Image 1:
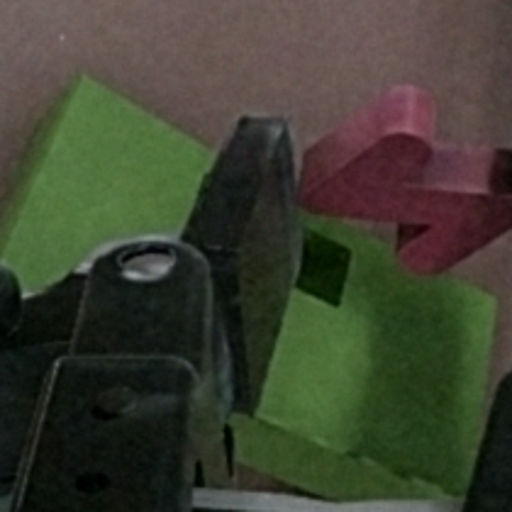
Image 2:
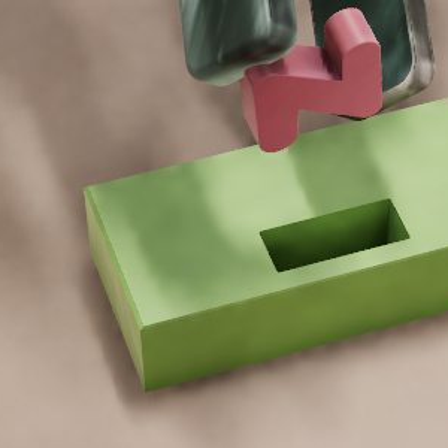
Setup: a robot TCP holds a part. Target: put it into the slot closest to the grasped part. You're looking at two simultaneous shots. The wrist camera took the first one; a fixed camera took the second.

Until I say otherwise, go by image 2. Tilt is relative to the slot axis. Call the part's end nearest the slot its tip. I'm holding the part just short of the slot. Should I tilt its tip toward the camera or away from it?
Toward the camera.
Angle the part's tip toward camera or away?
toward
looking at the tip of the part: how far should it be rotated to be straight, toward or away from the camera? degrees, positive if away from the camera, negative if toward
-9°
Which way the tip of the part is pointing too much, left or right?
It points too much to the right.
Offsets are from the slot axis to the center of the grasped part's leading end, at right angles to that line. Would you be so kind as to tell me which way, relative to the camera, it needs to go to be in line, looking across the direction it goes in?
Toward the camera
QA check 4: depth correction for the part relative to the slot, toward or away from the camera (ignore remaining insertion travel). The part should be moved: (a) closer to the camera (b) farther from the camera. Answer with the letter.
a
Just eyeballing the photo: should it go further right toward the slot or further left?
It should go further right.
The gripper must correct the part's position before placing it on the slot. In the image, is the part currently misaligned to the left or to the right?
To the left
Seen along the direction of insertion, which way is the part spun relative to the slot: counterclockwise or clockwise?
It's spun counterclockwise.
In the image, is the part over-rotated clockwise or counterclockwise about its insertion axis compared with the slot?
counterclockwise
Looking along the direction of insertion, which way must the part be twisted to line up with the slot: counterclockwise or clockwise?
clockwise
